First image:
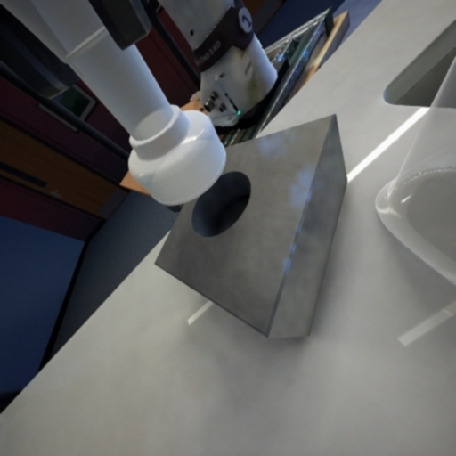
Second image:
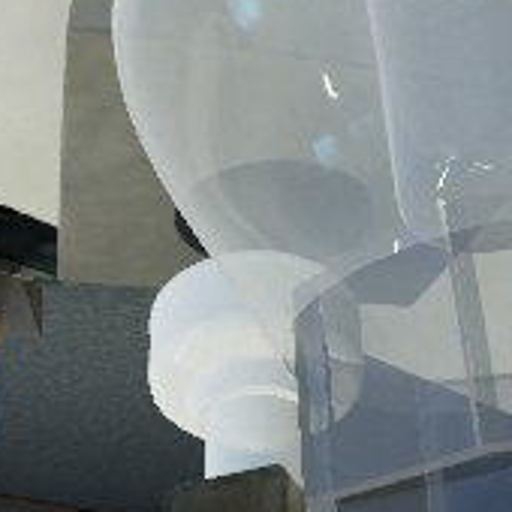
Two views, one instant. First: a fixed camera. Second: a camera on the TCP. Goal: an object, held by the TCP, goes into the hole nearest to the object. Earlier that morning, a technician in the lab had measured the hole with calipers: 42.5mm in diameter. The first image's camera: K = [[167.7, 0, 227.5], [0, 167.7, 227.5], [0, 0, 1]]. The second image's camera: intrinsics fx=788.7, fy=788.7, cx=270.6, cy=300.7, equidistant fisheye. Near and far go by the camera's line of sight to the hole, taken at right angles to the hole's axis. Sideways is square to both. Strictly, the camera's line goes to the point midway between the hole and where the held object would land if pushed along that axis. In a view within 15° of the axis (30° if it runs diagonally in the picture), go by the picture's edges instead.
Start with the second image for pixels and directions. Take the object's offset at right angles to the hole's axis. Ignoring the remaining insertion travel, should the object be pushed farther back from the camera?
No.
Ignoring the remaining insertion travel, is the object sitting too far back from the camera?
Yes.
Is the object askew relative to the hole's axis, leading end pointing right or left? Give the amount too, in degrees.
0 degrees
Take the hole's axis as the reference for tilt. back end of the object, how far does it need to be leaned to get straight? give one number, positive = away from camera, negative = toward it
+17°
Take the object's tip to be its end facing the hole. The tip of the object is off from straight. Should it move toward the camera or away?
toward
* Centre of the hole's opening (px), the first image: (218, 202)
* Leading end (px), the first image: (186, 169)
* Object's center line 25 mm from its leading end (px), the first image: (149, 120)
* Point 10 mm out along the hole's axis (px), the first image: (205, 192)
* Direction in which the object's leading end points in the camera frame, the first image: [0.34, 0.45, 0.83]
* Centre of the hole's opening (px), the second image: (275, 220)
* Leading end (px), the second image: (255, 326)
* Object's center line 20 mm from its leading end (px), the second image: (257, 408)
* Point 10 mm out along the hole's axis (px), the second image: (278, 261)
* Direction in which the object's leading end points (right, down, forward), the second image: [-0.03, -0.73, 0.68]
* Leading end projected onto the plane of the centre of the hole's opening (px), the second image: (251, 227)
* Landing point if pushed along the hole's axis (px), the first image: (216, 196)
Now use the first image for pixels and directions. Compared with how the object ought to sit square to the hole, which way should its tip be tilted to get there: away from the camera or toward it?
Toward it
